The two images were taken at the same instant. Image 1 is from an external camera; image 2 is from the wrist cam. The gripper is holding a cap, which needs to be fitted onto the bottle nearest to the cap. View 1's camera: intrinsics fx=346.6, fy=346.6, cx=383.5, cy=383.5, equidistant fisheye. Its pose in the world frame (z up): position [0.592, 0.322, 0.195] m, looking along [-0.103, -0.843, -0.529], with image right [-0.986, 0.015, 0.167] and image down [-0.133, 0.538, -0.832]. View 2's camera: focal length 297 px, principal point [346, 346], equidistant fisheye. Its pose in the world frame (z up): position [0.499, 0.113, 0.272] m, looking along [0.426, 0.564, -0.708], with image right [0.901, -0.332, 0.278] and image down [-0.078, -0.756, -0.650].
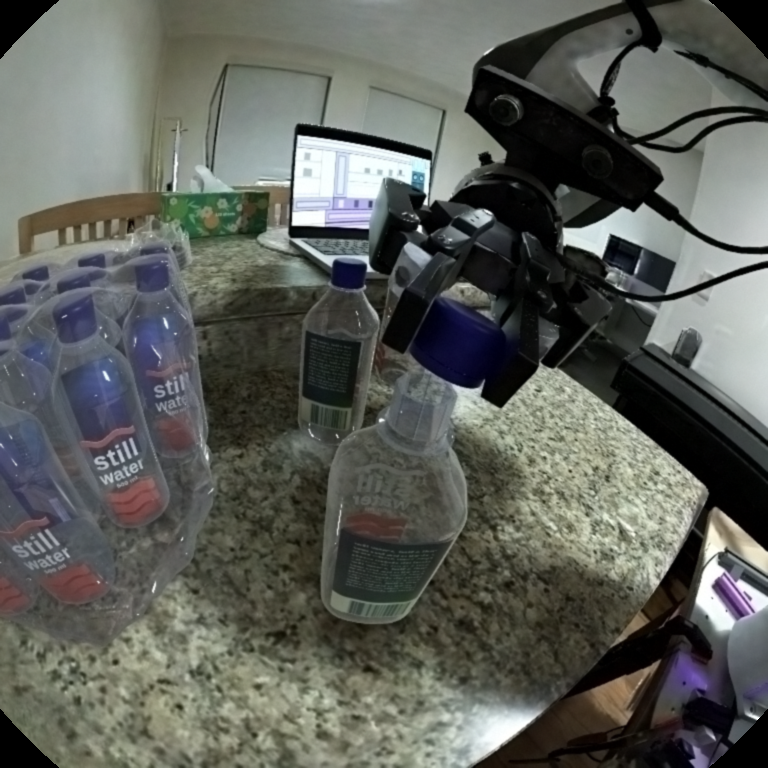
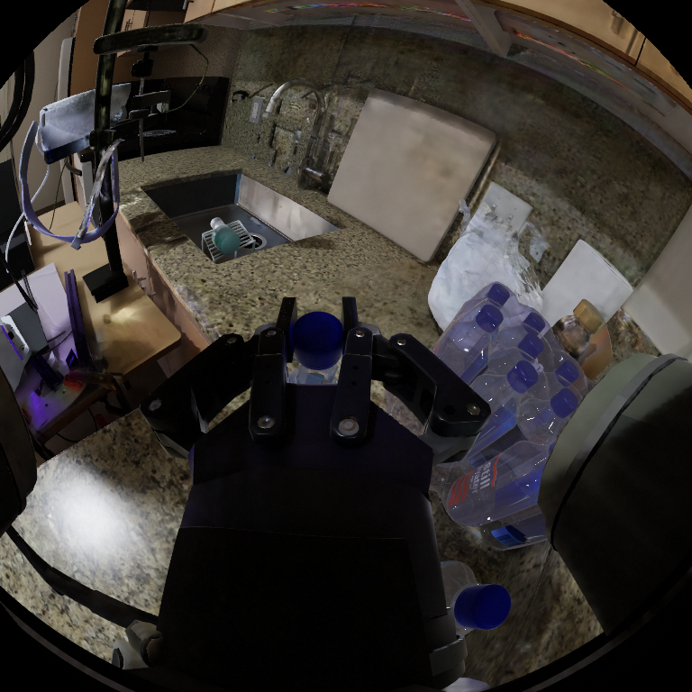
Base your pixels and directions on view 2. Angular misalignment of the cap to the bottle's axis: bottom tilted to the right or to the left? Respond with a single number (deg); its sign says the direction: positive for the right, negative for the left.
10.1
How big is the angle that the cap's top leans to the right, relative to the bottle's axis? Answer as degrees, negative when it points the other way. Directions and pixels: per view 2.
-10.1
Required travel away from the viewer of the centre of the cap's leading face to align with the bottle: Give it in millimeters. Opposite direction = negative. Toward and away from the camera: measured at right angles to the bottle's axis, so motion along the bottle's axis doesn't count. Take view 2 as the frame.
-0.8
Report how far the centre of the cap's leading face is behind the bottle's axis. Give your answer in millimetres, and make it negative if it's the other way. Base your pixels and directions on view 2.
0.8
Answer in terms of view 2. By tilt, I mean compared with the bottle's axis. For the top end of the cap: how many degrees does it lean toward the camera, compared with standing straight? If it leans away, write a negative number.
+11.3°
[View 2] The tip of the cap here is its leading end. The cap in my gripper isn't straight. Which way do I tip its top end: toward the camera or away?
Away from the camera.
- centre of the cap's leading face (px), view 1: [444, 364]
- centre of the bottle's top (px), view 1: [427, 387]
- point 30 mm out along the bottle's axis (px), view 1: [447, 313]
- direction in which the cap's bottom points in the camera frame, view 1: [-0.41, 0.81, 0.42]
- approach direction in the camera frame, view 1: [-0.17, 0.83, 0.53]
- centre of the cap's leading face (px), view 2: [318, 349]
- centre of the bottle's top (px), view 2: [320, 364]
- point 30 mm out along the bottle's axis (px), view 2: [331, 332]
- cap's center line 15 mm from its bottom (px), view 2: [318, 334]
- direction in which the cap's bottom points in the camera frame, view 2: [-0.07, 0.55, 0.83]
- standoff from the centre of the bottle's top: 12.2 mm
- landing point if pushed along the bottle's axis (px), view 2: [314, 361]
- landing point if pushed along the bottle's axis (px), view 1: [436, 393]
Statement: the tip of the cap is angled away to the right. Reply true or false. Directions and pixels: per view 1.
false
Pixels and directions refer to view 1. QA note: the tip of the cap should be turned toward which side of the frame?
Right
